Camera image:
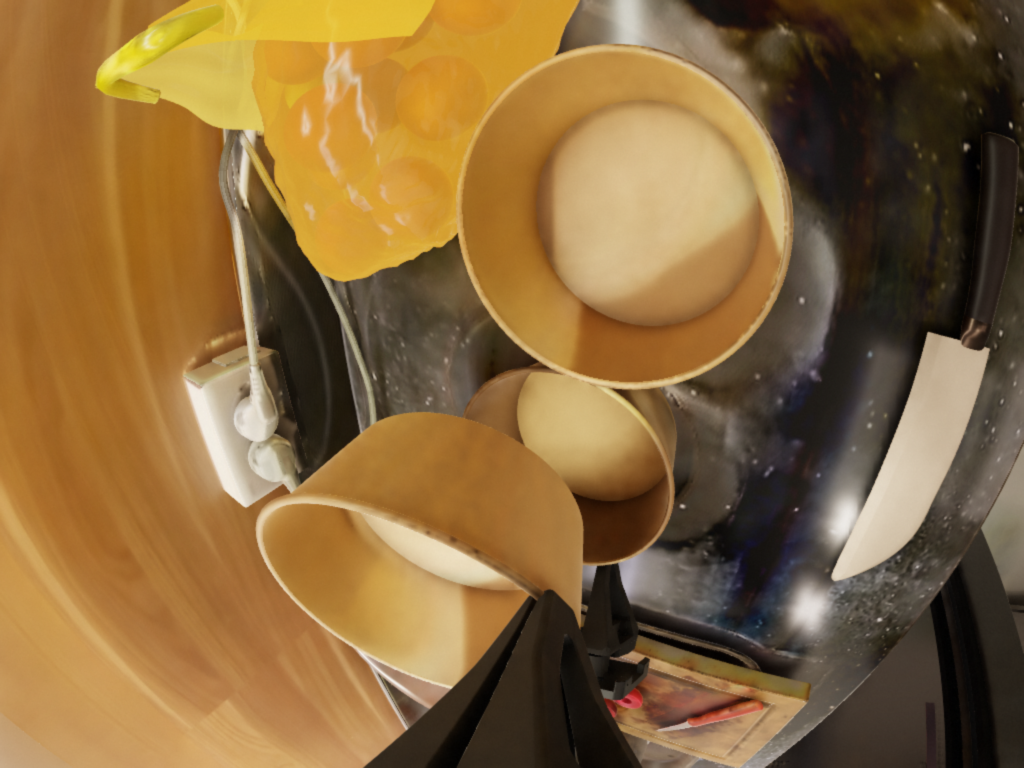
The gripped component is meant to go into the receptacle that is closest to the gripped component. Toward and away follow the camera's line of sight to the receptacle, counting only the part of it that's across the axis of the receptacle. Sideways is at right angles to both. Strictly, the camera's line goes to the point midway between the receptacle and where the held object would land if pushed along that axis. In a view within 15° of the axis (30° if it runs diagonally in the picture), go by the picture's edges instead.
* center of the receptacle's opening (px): x=556, y=479
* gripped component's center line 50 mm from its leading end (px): x=417, y=599
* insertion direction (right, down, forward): [0.49, -0.38, 0.78]
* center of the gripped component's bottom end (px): x=458, y=514
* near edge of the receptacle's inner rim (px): x=623, y=405
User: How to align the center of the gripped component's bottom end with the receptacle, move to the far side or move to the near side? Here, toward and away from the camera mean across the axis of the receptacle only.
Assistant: far side
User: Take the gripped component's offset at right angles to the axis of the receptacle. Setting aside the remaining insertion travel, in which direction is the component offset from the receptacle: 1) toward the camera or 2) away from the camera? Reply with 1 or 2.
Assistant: 1
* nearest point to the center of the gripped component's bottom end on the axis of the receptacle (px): x=495, y=556
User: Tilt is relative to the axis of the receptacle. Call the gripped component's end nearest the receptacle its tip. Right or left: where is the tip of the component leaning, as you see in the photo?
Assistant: left
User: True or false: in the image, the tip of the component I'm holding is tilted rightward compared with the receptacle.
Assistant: False
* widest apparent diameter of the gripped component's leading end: 249 px
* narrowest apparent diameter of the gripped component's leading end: 153 px
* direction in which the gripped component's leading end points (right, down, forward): [0.26, -0.51, 0.82]
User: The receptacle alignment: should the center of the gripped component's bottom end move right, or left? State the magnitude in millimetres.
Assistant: right, 27 mm
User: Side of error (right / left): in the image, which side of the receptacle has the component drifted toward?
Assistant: Left
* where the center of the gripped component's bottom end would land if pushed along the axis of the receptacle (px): x=526, y=444
